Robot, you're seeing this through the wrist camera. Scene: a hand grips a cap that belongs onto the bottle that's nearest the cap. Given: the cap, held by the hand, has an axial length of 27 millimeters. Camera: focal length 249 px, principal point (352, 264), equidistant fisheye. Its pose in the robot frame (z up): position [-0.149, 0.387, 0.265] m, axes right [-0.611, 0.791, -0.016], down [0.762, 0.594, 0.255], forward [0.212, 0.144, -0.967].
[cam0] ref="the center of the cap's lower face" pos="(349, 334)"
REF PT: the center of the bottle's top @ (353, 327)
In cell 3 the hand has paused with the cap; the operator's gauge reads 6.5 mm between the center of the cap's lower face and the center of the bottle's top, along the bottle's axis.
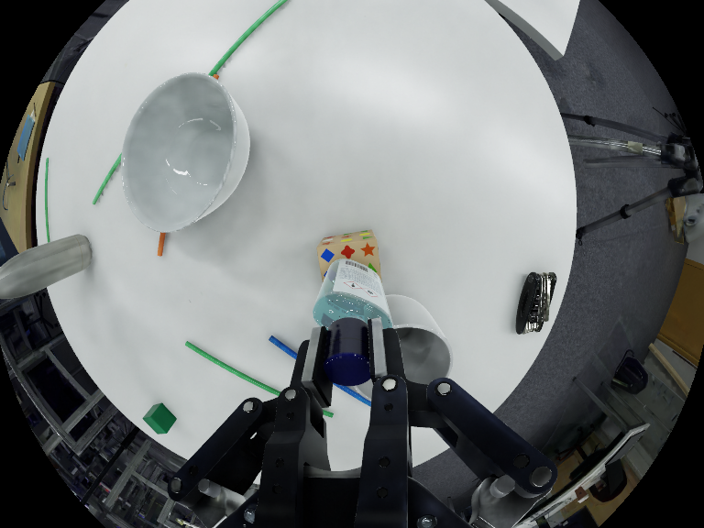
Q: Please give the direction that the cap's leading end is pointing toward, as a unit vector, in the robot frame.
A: [-0.15, -0.13, -0.98]
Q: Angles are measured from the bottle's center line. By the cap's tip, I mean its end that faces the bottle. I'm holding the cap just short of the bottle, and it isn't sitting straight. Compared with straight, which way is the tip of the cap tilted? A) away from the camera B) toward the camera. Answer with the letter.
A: B
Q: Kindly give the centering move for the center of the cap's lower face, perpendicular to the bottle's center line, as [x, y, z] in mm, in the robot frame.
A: [-1.5, 1.5, 0.0]
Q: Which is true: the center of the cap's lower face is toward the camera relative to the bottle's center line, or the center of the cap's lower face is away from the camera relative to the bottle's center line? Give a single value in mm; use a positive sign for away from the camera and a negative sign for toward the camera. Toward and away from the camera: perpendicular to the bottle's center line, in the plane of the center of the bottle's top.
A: 0.4
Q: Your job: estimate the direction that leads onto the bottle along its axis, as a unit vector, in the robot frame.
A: [0.00, 0.00, -1.00]
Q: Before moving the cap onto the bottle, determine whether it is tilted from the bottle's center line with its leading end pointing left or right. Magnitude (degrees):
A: left, 0.9 degrees
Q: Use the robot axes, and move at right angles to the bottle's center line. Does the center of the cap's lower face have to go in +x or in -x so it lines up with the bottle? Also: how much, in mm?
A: -x, 1.5 mm
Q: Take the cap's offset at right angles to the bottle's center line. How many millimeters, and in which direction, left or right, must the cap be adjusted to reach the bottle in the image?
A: 2.1 mm, right
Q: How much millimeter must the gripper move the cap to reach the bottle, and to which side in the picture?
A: 2.1 mm to the right
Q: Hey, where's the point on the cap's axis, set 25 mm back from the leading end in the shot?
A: (348, 369)
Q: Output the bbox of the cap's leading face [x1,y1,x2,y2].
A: [327, 317, 371, 349]
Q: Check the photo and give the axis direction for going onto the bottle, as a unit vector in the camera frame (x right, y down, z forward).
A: [0.02, -0.26, 0.97]
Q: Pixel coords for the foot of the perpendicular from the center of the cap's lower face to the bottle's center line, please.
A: (353, 333)
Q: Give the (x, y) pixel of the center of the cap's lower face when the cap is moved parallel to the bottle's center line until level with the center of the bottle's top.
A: (349, 328)
